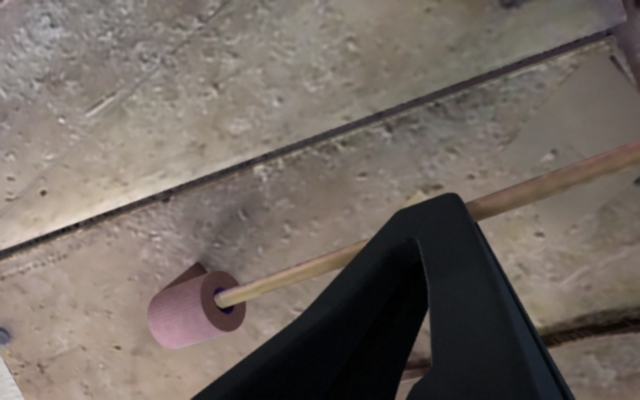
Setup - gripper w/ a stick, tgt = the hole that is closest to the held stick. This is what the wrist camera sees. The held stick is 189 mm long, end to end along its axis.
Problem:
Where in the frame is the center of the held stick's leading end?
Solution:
(220, 300)
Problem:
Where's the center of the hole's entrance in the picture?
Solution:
(224, 300)
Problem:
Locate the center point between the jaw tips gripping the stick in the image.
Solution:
(435, 215)
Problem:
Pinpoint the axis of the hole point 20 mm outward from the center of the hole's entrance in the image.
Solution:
(281, 280)
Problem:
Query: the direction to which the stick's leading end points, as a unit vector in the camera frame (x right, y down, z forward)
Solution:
[-0.78, 0.33, 0.53]
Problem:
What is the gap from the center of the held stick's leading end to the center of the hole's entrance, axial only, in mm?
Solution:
1.1 mm
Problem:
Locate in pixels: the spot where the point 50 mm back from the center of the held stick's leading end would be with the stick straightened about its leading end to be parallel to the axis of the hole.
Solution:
(383, 243)
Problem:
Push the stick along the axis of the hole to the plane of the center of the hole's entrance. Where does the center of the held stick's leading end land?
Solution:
(217, 301)
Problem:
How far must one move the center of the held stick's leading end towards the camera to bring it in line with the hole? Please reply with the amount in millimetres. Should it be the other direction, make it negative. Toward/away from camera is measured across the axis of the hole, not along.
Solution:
-2.6
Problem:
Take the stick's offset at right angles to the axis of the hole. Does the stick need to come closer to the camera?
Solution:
No.
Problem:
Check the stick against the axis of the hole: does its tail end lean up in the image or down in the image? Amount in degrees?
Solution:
0 degrees
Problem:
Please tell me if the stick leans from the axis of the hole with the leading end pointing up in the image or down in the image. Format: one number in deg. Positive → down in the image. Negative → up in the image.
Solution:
0
